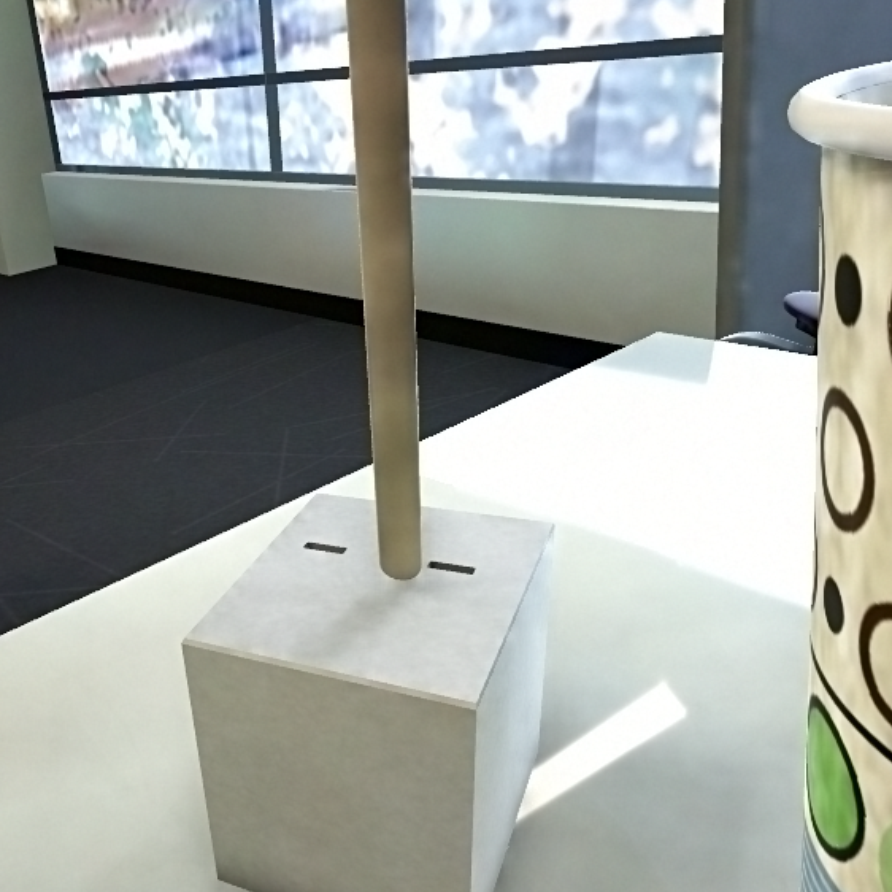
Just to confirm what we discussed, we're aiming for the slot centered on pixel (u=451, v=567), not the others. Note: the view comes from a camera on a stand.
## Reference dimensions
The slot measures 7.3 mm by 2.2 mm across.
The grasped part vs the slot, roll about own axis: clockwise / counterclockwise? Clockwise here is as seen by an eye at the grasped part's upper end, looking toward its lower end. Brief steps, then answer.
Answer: Across its lower end, its midline runs from (383, 577) to (419, 579)
Matched to the slot, that would run from (384, 575) to (419, 581)
So it's rolled about 10° counterclockwise
Answer: Counterclockwise
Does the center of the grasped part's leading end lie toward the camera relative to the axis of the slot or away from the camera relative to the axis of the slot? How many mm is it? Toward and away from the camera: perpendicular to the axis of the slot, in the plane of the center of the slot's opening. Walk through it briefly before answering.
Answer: Lower end at (401, 578), slot at (451, 567)
Gap along the axis ≈ 1.2 mm
Pushed straight in, it lands at (401, 585)
Its miss has a component of 17.8 px toward the camera
Scale that way ≈ 3.36 px/mm
Offset = 17.8 / 3.36 = 5.3 mm
Answer: Toward, 5.3 mm
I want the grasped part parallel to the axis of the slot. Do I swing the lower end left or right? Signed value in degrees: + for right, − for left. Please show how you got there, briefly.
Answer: Lower end at (401, 578)
50 mm back along its center line: (386, 249)
If it were straight, that would be at (396, 240)
The difference has a component of 8.6 px left
At about 8.19 px/mm, that's 8.6 / 8.19 = 1.1 mm
Its upper end leans asin(1.1 / 50) = 1° that way, so its lower end points right
Answer: -1
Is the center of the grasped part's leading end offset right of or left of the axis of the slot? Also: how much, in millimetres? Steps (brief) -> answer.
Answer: Lower end at (401, 578), slot at (451, 567)
Gap along the axis ≈ 1.2 mm
Pushed straight in, it lands at (401, 585)
Its miss has a component of 49.6 px left
Scale that way ≈ 6.64 px/mm
Offset = 49.6 / 6.64 = 7.5 mm
Answer: Left, 7.5 mm
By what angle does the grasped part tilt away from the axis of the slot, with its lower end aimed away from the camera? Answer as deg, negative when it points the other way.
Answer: 5
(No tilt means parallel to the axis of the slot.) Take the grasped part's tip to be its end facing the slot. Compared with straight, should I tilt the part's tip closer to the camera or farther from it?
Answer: Closer to the camera.
